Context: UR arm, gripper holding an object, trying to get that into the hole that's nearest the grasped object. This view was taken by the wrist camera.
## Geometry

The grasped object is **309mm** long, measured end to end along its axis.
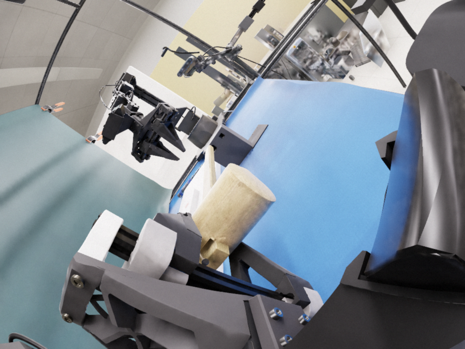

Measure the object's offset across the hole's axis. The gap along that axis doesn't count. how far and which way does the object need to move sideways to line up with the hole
6 mm right
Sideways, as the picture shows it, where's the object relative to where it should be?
Too far left
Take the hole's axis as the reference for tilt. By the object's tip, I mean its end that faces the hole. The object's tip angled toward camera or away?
away
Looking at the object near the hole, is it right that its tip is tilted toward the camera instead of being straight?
No
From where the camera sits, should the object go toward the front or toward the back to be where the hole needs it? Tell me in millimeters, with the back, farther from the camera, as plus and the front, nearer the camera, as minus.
+9 mm
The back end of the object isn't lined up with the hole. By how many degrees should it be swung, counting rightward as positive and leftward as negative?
-3°
